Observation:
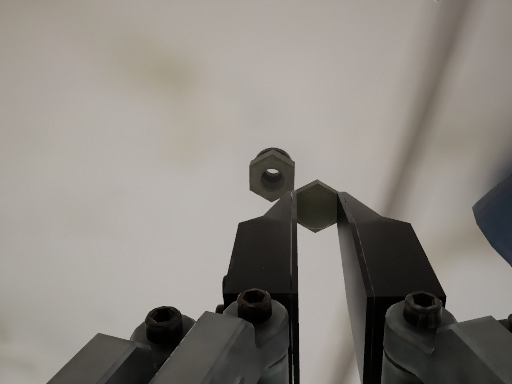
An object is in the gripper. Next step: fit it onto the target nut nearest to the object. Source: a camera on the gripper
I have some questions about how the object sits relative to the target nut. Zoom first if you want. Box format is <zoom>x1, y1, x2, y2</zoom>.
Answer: <zoom>200, 100, 410, 310</zoom>
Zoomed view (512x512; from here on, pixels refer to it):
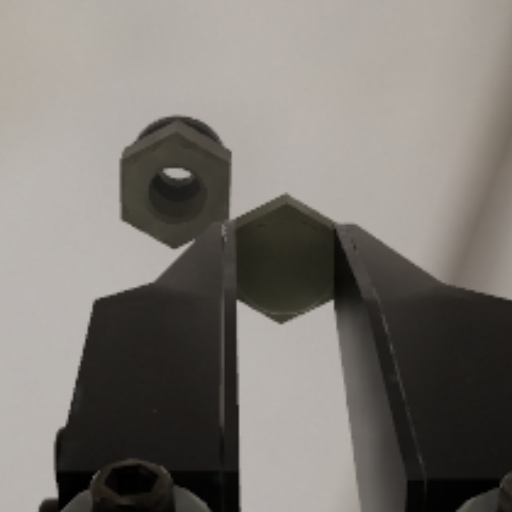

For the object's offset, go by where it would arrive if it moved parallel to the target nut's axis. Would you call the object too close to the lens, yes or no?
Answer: No

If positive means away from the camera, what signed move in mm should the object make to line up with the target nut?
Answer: -1.6 mm

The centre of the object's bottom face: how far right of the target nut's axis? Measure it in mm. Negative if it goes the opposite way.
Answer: 13.3

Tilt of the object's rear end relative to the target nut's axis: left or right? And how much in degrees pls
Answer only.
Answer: 1.4 degrees right

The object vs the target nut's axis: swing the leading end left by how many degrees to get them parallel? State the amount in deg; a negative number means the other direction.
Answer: -1.4

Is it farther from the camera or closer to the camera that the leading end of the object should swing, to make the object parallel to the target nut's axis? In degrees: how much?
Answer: 1.4 degrees closer
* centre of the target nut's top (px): (175, 194)
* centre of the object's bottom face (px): (282, 251)
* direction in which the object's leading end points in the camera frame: [0.07, -0.36, 0.93]
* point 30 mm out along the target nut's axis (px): (157, 299)
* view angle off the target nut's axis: 21.5 degrees
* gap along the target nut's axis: 12.5 mm
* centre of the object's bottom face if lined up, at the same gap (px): (168, 232)
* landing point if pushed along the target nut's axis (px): (280, 211)
